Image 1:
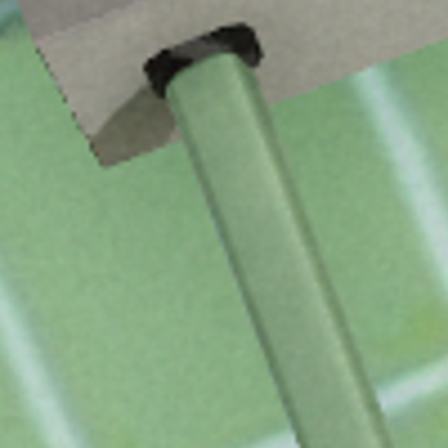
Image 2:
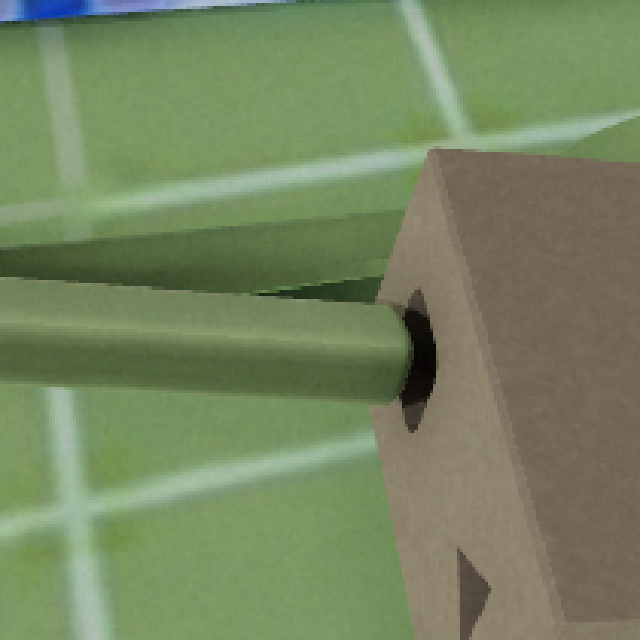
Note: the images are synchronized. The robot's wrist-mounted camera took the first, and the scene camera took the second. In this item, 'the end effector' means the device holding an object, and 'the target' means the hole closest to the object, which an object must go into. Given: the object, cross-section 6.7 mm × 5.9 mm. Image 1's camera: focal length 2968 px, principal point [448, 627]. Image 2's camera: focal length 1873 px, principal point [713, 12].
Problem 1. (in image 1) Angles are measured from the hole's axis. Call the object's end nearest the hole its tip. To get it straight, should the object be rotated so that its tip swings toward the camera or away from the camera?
Toward the camera
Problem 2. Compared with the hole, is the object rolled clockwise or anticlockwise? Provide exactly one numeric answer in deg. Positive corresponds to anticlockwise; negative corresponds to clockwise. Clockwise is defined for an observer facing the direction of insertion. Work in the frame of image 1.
13
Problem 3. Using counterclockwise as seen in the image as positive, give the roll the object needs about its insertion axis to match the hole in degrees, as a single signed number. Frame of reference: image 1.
-13
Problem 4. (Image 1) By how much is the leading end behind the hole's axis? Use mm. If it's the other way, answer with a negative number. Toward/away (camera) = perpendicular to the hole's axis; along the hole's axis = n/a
-0.3
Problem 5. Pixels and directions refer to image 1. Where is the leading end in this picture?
[206, 74]
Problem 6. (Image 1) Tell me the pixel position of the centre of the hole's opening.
[204, 62]
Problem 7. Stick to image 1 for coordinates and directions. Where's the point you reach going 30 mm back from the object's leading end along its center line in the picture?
[328, 396]
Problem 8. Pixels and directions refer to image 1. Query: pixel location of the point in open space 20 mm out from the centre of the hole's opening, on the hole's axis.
[284, 279]
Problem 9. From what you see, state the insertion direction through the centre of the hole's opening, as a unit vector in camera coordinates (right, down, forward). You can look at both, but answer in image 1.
[-0.34, -0.90, 0.29]
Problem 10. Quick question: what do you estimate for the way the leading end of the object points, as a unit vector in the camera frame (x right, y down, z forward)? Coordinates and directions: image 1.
[-0.34, -0.88, 0.35]
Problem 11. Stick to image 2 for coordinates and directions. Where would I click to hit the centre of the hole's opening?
[414, 360]
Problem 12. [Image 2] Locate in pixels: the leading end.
[399, 356]
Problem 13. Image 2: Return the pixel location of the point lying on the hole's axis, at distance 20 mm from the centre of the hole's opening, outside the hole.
[142, 353]
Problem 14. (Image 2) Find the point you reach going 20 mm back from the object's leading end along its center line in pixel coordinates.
[129, 338]
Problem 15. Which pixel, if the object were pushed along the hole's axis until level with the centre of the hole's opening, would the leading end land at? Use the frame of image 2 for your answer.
[415, 356]
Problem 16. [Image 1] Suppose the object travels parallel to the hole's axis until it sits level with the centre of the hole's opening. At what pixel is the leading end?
[202, 61]
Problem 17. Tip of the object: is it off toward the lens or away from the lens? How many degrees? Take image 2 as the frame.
Away from the lens, 3°
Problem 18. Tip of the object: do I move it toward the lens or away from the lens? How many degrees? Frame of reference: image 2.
Toward the lens, 3°
